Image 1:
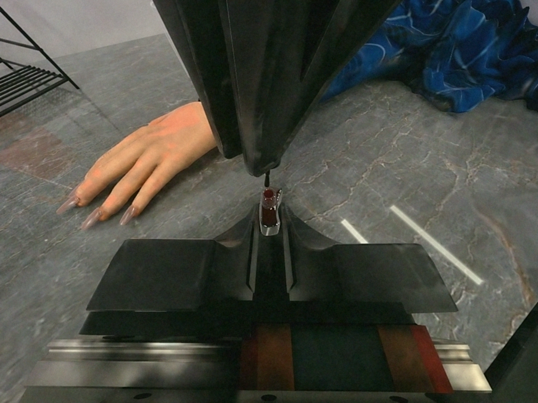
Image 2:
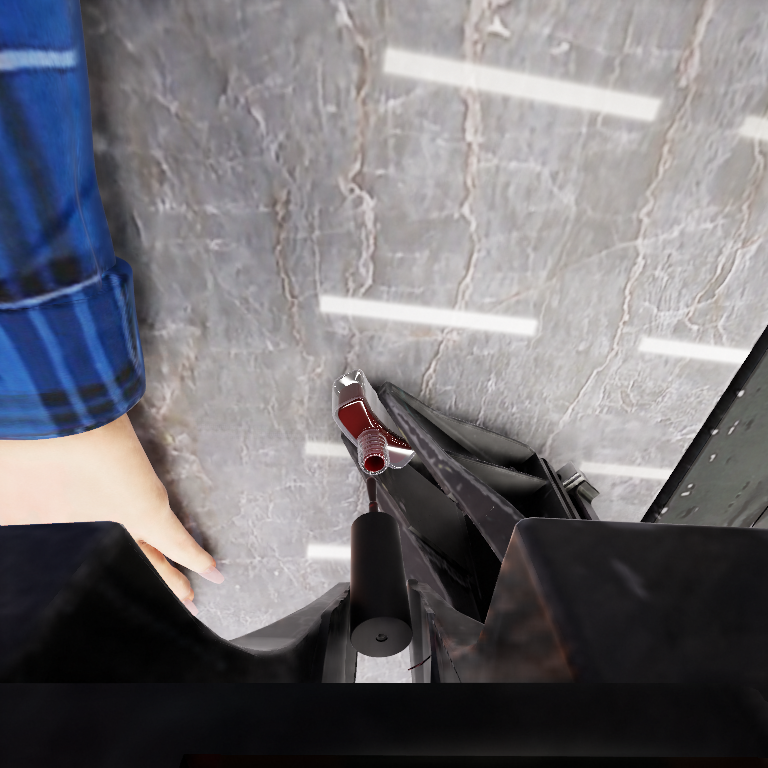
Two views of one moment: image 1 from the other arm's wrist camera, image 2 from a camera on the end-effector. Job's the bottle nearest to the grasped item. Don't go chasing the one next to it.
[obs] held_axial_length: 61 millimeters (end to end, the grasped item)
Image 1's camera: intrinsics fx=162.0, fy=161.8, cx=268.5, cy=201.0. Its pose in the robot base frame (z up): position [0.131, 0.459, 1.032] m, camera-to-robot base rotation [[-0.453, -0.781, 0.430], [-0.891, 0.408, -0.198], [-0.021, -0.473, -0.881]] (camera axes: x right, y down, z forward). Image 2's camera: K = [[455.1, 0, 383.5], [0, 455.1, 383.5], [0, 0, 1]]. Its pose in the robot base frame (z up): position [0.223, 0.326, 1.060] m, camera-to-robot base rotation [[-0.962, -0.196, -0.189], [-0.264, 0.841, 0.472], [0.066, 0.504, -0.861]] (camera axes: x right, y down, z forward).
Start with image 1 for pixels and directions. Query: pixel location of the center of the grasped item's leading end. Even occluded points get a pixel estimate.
[266, 185]
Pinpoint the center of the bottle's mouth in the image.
[268, 193]
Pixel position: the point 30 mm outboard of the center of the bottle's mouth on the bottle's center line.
[267, 167]
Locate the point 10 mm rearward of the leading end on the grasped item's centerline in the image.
[267, 176]
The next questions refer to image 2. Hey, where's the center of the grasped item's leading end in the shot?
[371, 480]
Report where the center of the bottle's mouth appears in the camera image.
[374, 463]
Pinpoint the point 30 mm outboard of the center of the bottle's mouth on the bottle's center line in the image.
[378, 525]
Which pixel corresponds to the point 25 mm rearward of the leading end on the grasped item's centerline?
[374, 530]
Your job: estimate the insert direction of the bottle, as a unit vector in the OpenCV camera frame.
[-0.07, -0.50, 0.86]
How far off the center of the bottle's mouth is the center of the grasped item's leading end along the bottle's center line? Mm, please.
8.8 mm
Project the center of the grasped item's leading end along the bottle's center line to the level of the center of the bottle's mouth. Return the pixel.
[370, 464]
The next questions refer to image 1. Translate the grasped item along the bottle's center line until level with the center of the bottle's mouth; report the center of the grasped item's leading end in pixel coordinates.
[267, 192]
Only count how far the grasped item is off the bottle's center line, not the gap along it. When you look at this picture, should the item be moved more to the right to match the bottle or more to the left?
right
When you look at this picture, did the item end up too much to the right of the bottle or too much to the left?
left
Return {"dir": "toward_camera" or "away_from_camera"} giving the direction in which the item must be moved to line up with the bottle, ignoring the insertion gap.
{"dir": "toward_camera"}
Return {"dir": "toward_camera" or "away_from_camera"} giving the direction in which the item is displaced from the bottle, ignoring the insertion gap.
{"dir": "away_from_camera"}
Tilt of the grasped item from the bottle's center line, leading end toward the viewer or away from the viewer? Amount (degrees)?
toward, 3°
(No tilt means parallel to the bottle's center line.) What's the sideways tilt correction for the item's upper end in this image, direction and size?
Left, 4°
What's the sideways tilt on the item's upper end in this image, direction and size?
Right, 4°
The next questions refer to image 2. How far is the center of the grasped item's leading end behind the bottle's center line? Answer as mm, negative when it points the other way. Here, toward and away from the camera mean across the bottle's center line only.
-0.1
